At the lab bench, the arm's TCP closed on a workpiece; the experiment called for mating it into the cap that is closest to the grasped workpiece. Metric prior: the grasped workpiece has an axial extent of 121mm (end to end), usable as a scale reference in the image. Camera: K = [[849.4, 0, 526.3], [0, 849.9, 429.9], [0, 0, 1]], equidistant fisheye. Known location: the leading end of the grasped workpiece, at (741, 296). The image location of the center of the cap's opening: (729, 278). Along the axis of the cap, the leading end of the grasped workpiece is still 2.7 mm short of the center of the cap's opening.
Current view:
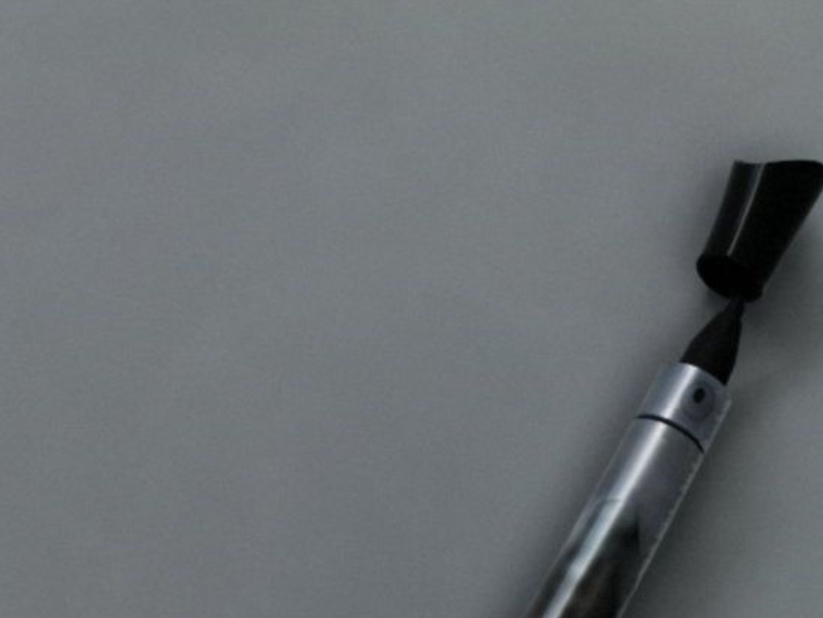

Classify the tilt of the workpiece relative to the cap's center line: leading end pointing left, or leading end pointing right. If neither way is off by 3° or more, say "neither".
neither

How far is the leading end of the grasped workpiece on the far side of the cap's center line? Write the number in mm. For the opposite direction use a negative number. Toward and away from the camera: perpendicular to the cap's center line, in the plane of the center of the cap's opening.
-0.2

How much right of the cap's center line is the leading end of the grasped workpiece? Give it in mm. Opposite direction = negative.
+4.1

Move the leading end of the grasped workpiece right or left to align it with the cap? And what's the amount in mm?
4.1 mm left

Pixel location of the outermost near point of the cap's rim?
(737, 262)

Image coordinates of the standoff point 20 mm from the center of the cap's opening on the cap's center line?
(689, 351)

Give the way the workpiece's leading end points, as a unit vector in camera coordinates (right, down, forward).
[0.49, -0.82, 0.31]

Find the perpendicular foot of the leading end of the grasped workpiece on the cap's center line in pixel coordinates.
(724, 287)

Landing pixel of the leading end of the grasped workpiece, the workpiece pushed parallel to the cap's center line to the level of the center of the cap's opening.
(746, 286)

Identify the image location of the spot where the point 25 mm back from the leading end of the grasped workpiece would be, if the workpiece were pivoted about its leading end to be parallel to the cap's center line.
(690, 390)
